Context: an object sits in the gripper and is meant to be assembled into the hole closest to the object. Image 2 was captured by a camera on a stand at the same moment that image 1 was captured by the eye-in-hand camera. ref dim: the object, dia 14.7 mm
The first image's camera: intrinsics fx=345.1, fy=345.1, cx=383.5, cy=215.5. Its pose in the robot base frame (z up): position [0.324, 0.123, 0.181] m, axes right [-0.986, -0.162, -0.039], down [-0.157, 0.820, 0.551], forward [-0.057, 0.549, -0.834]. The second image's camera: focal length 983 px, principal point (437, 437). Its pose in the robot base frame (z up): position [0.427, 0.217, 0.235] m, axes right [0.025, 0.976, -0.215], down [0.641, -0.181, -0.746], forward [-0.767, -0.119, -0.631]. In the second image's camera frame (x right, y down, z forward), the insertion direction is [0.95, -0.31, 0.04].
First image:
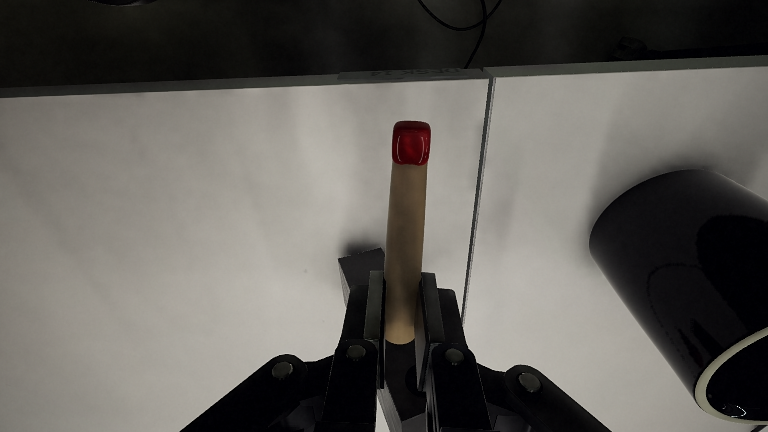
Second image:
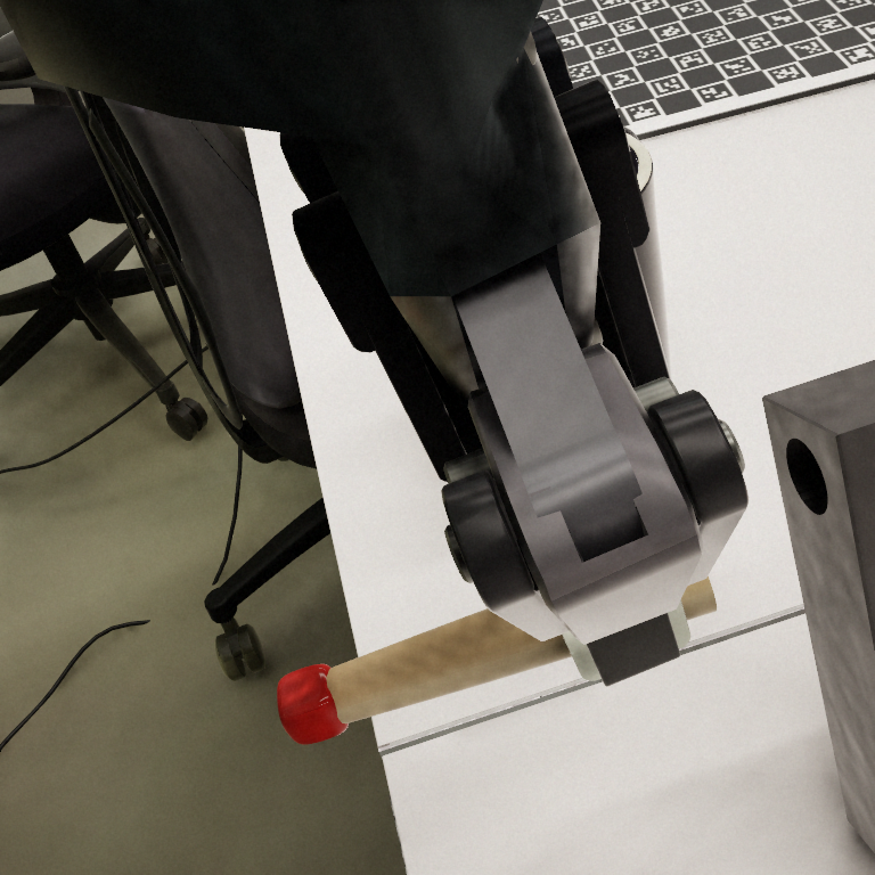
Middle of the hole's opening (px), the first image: (422, 379)
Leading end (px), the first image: (398, 329)
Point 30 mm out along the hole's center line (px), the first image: (424, 335)
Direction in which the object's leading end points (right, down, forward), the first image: [-0.03, 0.88, 0.48]
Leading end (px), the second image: (701, 573)
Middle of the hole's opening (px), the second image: (806, 476)
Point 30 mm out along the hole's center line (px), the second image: (660, 524)
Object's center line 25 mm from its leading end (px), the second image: (575, 616)
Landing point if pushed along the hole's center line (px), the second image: (832, 529)
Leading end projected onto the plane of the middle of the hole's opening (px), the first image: (399, 368)
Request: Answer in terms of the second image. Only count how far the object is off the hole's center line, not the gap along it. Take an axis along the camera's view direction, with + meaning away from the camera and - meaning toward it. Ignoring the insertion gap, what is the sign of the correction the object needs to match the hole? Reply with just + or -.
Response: +
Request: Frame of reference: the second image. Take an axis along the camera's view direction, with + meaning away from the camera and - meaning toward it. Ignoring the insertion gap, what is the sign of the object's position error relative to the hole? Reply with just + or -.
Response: -
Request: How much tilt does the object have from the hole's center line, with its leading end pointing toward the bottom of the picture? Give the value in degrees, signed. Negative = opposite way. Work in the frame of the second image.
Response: 0
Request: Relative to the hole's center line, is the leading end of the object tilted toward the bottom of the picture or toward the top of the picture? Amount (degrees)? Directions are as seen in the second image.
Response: 0°
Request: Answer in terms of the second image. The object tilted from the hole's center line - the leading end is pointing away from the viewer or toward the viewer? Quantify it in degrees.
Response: 6° toward
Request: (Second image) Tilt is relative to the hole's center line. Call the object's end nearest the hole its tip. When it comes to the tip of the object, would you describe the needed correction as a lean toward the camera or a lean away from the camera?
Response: Away
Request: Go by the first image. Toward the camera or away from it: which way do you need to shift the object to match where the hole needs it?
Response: Toward
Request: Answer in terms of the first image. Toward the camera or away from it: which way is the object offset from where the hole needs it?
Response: Away
